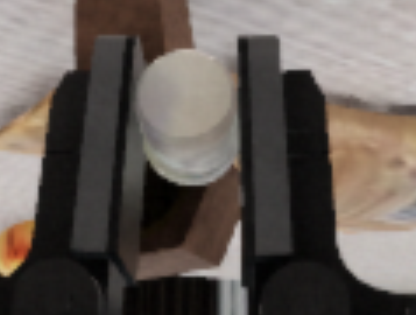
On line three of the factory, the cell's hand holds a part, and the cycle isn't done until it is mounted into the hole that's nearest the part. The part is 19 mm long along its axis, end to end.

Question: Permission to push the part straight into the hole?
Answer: No. Swing the part's tail end 15° left and 4° down in the image, pivoting on its leading end. Move the part 14.0 mm left and 4.1 mm down in the image. Then slide it straight in.

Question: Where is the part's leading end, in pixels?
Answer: (191, 139)

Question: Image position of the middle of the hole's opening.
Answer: (128, 174)

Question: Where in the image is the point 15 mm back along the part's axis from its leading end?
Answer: (186, 102)

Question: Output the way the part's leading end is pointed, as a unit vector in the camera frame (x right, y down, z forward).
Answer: [0.08, 0.52, 0.85]

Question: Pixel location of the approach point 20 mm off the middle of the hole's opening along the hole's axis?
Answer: (82, 142)

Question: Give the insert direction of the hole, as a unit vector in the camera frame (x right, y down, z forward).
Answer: [0.33, 0.43, 0.84]

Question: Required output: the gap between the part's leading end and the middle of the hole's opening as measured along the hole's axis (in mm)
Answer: 4.4 mm

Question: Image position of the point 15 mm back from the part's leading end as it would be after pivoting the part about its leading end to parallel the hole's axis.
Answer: (163, 110)

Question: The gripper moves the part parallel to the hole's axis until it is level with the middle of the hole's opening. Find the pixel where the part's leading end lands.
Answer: (198, 146)

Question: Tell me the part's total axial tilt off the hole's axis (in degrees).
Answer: 15°
